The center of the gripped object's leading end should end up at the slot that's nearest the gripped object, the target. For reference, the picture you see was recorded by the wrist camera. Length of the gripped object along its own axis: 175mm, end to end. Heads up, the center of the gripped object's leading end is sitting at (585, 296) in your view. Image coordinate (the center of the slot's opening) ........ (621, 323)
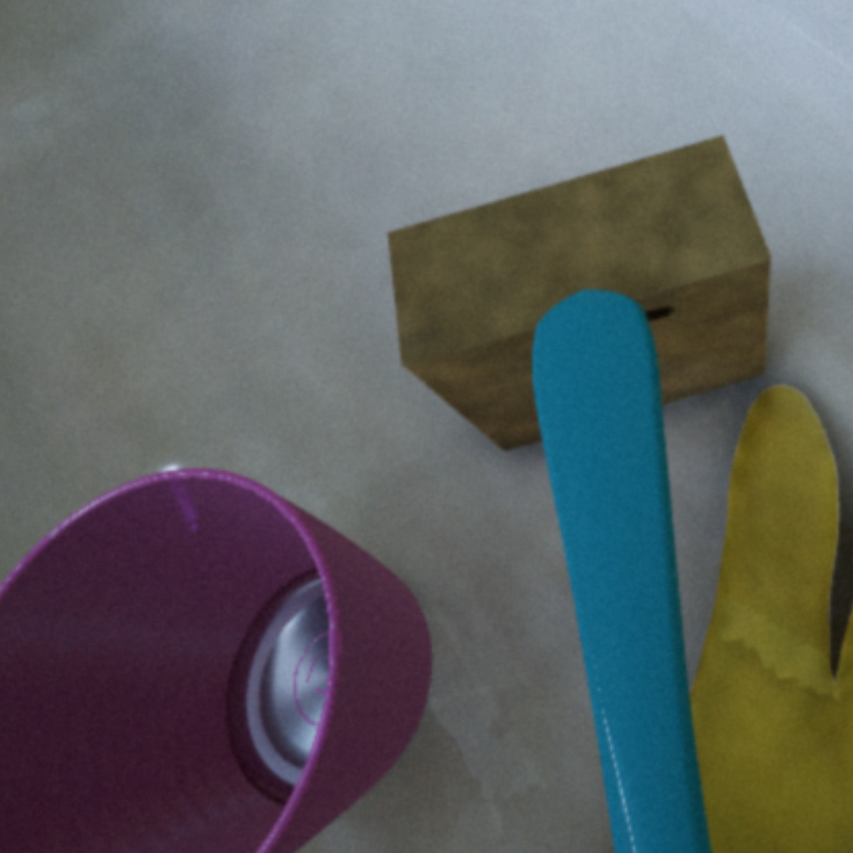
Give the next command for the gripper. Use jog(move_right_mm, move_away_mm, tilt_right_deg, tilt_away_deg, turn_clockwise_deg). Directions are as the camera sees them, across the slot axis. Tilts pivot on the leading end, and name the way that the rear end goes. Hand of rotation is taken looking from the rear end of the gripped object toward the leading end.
jog(6.0, 23.5, 4, 14, 0)

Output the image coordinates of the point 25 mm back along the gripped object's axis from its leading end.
(600, 408)

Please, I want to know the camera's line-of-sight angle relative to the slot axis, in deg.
68

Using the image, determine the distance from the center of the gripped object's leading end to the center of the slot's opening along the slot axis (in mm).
1.7

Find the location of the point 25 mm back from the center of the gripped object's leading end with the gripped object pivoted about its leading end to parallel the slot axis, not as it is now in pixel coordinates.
(615, 418)

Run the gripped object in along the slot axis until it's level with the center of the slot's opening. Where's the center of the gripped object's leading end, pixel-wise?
(583, 288)
